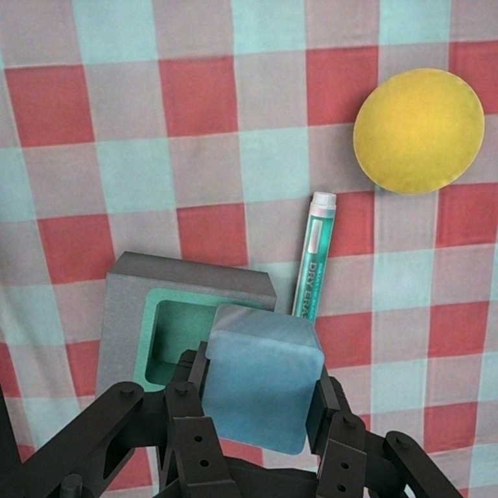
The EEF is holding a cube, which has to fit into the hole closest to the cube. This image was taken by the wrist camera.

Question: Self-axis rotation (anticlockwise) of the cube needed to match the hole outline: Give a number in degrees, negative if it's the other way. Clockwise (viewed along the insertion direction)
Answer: 1

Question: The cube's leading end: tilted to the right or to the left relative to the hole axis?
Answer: right

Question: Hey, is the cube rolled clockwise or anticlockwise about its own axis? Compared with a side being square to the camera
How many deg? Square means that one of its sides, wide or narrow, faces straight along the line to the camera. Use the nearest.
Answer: 11° clockwise

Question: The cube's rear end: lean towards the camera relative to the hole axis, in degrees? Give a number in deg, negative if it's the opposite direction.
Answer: 4

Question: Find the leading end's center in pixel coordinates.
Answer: (256, 355)

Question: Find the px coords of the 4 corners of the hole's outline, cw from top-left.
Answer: (155, 298), (255, 312), (237, 397), (143, 386)

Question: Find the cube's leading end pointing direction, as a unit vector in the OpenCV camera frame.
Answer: [0.02, -0.20, 0.98]

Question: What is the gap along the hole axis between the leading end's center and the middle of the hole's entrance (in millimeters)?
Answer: 7.3

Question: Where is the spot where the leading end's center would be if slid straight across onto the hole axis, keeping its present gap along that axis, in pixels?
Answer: (197, 357)

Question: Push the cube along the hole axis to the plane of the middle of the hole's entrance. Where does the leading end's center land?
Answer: (255, 348)

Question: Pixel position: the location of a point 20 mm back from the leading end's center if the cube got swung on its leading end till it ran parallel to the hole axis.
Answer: (260, 376)
